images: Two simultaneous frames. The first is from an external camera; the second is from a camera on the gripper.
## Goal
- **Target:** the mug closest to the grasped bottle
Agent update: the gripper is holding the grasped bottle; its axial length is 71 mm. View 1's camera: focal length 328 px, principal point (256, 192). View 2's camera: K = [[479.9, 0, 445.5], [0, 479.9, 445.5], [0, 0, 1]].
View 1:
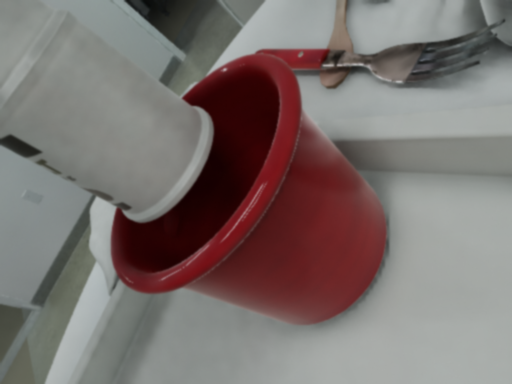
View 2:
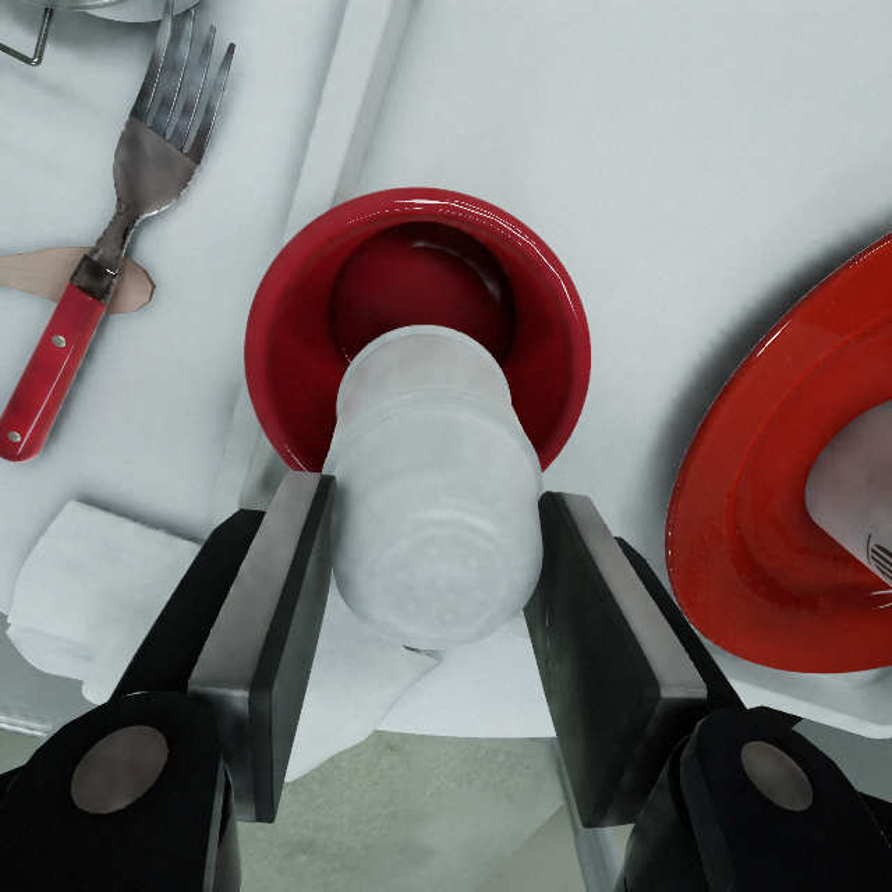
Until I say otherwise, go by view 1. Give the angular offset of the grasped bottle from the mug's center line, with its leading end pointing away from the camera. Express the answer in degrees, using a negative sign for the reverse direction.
4
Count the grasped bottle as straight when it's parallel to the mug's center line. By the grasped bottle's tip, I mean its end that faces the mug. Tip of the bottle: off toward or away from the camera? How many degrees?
Away, 4°
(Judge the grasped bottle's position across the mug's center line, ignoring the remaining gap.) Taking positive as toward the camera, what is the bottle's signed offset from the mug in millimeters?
-5.0 mm
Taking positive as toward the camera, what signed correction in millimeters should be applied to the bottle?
+5.0 mm
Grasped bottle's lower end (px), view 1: (167, 163)
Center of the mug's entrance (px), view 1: (187, 157)
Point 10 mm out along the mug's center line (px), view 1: (163, 142)
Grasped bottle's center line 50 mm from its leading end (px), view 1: (12, 64)
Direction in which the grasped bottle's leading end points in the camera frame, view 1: [0.61, 0.45, 0.66]
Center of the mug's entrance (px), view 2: (419, 382)
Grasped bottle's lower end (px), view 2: (424, 411)
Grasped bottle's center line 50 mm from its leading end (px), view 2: (433, 506)
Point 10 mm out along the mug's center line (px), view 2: (419, 395)
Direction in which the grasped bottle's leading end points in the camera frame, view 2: [-0.07, -0.39, 0.92]
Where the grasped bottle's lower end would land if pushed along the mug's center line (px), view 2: (424, 407)
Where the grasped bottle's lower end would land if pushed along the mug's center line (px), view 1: (174, 167)
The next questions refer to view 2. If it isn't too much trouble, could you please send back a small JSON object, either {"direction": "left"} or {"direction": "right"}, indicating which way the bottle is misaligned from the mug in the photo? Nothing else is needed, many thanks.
{"direction": "right"}
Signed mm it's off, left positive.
-1.2 mm
